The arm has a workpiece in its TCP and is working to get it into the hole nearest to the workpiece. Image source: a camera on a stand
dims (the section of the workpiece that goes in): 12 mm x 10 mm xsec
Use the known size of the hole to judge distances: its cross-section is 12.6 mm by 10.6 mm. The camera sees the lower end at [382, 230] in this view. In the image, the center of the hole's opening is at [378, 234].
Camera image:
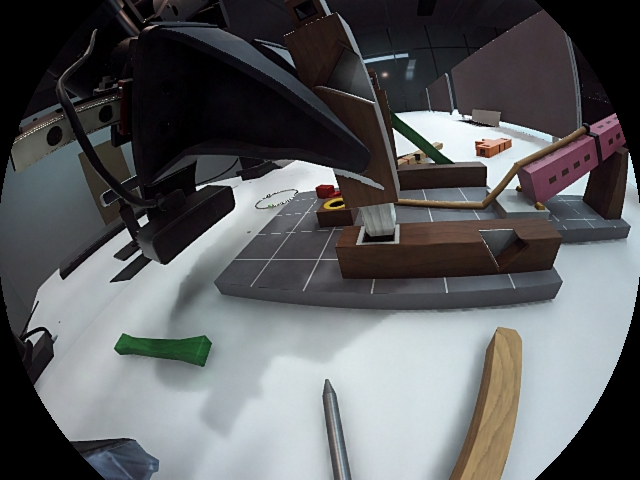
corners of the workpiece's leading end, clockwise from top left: [372, 226], [395, 224], [394, 235], [369, 237]
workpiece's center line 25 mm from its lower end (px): [369, 174]
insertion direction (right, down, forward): [0.24, 0.84, 0.49]
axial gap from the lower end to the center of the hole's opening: 2.1 mm
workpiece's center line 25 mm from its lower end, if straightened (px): [375, 173]
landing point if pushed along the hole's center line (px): [383, 235]
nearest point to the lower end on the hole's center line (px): [378, 229]
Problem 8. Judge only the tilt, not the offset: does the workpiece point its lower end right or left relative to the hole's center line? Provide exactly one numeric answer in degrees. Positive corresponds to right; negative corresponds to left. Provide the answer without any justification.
5
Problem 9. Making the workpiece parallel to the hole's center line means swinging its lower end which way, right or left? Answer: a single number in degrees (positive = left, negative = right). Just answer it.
5
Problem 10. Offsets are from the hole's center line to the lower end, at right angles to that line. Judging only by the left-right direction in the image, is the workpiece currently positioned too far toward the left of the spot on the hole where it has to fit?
No
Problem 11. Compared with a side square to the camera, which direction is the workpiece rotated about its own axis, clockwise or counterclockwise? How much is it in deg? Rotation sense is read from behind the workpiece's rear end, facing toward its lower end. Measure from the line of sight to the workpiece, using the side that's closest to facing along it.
14 degrees clockwise
